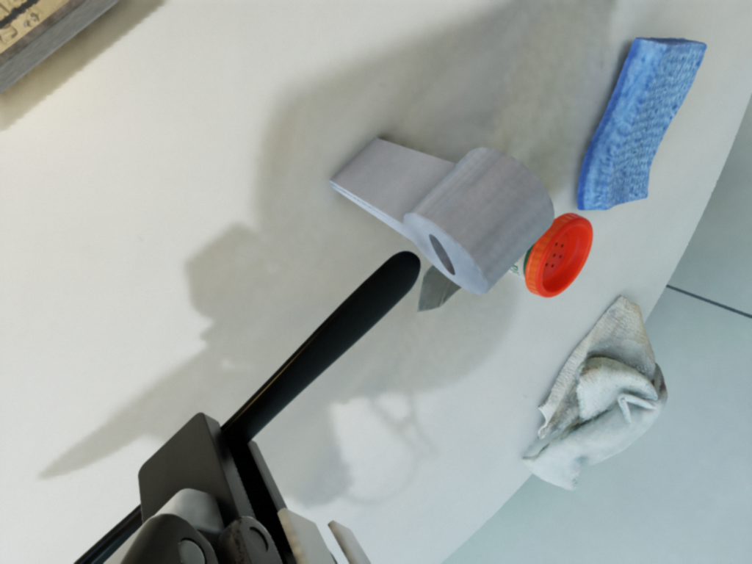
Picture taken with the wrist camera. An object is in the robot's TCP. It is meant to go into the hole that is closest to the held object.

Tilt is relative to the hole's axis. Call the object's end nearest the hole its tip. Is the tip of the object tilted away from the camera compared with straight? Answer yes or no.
yes
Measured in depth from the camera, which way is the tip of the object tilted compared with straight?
Away from the camera
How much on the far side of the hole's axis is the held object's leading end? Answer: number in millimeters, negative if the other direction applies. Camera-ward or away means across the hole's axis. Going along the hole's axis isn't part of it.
4.0
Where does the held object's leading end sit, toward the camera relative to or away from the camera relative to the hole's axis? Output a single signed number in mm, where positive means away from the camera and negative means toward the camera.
4.0
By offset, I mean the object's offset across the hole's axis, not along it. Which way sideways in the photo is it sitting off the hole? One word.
left
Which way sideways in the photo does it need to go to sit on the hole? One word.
right
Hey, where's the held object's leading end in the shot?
[417, 259]
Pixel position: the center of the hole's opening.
[442, 255]
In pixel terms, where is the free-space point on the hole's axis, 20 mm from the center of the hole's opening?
[401, 297]
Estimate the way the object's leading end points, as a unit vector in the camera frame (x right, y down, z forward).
[0.71, -0.67, 0.24]
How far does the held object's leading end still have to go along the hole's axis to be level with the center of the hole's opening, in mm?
5.8 mm
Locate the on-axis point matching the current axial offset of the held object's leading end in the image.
[430, 267]
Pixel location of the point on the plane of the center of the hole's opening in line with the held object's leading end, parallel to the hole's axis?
[429, 247]
